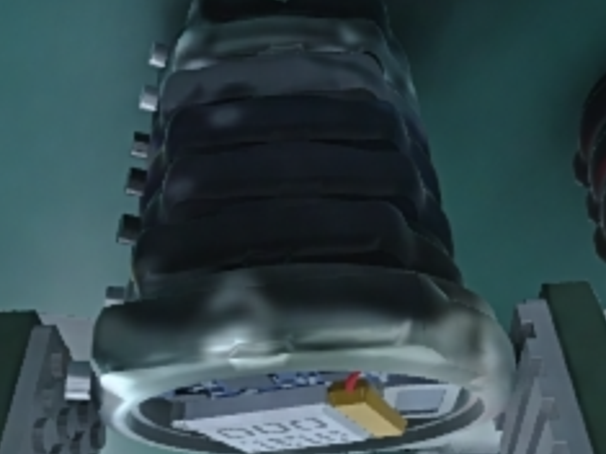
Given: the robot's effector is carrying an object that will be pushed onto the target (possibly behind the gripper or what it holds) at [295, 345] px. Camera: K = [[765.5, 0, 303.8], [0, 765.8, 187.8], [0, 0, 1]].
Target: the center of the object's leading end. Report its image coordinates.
(302, 336)

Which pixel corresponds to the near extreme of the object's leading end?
(301, 256)

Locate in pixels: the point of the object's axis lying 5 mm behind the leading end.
(304, 380)

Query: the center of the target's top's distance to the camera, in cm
10.2 cm

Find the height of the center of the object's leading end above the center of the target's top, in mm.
4.6

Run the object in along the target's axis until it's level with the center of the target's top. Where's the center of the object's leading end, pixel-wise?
(301, 299)

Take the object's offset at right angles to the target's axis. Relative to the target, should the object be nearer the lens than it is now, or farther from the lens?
Farther

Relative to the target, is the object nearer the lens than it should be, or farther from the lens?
Nearer

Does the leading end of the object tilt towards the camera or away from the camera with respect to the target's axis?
Towards

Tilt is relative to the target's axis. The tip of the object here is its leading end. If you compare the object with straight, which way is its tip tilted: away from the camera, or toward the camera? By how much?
Toward the camera, 4.7 degrees
